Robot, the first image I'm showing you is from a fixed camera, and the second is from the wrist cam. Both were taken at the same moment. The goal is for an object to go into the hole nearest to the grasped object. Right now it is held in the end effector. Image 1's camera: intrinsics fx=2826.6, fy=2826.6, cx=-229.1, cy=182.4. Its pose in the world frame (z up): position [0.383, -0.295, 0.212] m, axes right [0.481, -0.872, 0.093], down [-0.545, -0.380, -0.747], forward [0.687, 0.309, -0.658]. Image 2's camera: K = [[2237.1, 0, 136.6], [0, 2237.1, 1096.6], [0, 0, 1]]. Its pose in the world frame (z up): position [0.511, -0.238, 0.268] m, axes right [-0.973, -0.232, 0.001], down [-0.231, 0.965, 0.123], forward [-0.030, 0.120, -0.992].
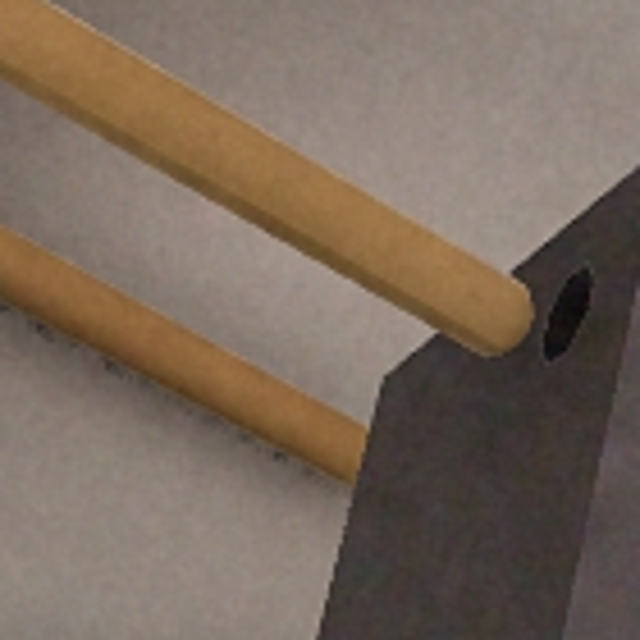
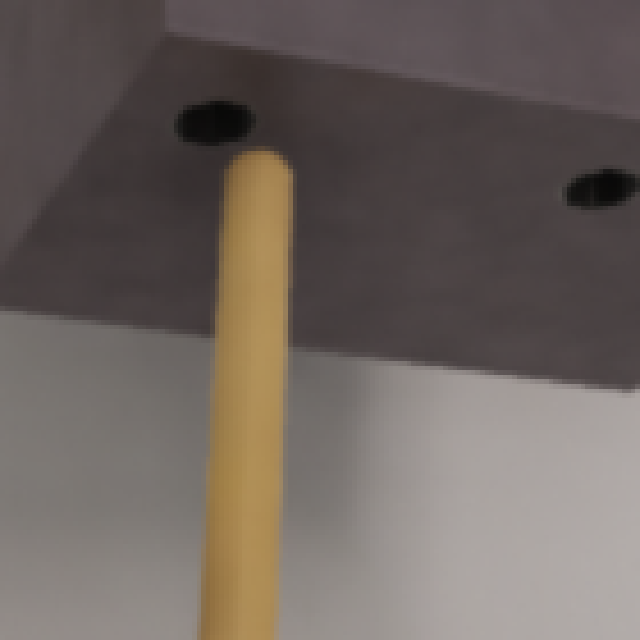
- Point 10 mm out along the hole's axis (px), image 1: [413, 252]
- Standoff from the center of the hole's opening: 3.0 mm
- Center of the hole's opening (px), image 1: [567, 314]
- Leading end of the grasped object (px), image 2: [259, 161]

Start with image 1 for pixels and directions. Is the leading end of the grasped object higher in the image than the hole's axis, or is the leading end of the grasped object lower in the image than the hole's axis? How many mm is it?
Lower, 1.9 mm

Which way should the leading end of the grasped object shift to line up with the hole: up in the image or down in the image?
Up
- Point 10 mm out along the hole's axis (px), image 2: [222, 256]
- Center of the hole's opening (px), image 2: [214, 123]

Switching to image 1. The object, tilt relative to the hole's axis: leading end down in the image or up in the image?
Down
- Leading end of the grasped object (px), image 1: [520, 330]

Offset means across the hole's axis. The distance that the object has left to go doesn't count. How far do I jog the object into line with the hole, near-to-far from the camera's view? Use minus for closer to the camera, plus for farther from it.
+2.4 mm

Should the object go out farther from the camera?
Yes
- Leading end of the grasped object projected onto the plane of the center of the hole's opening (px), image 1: [567, 348]
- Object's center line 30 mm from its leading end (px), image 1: [81, 73]
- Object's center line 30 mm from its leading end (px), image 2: [241, 548]
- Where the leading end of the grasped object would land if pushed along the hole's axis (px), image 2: [256, 121]

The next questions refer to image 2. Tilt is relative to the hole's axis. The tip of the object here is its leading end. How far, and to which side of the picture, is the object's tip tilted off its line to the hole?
5° to the right

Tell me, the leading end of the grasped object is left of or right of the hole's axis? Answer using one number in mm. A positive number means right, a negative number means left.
3.0

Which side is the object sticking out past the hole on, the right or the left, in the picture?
right
